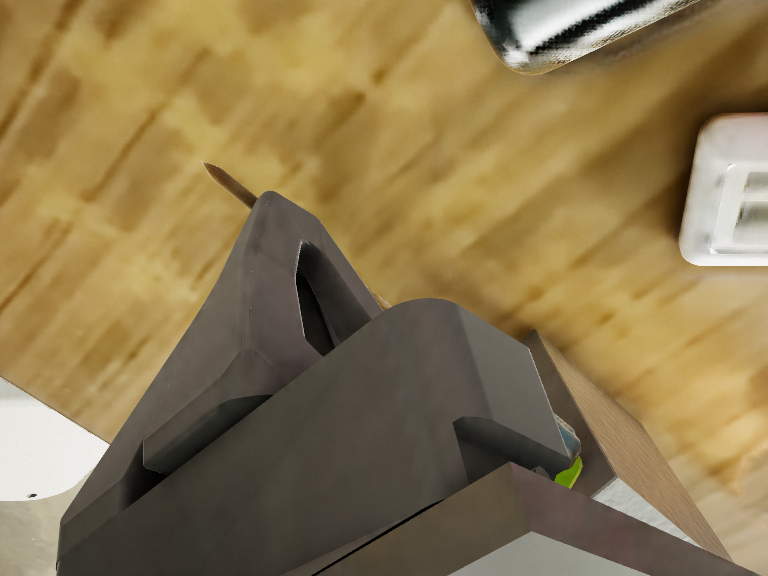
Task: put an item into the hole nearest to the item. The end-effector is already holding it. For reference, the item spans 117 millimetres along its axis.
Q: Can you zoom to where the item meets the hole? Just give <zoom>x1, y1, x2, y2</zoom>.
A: <zoom>480, 380, 640, 540</zoom>
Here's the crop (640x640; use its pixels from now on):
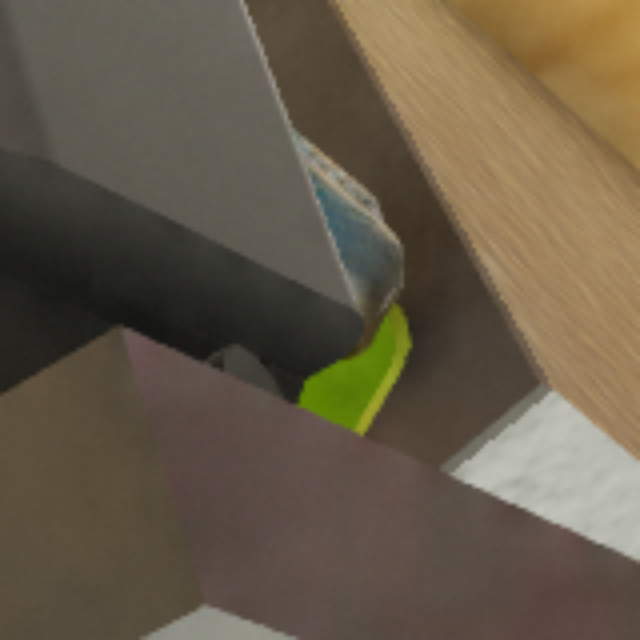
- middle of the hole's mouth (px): (276, 386)
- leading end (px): (343, 305)
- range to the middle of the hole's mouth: 21.2 cm
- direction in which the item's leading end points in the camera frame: [0.71, 0.58, 0.41]
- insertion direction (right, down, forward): [0.72, 0.60, 0.34]
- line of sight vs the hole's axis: 53°
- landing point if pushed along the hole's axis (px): (348, 310)
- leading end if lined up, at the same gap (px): (270, 381)
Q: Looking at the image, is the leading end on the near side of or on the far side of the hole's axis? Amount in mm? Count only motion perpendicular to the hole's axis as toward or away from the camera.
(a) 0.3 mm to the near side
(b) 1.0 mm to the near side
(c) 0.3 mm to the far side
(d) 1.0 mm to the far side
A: b
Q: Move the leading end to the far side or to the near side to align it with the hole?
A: far side
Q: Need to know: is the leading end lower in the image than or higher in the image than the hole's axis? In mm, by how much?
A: higher, 6.7 mm
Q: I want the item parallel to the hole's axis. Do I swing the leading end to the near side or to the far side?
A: near side
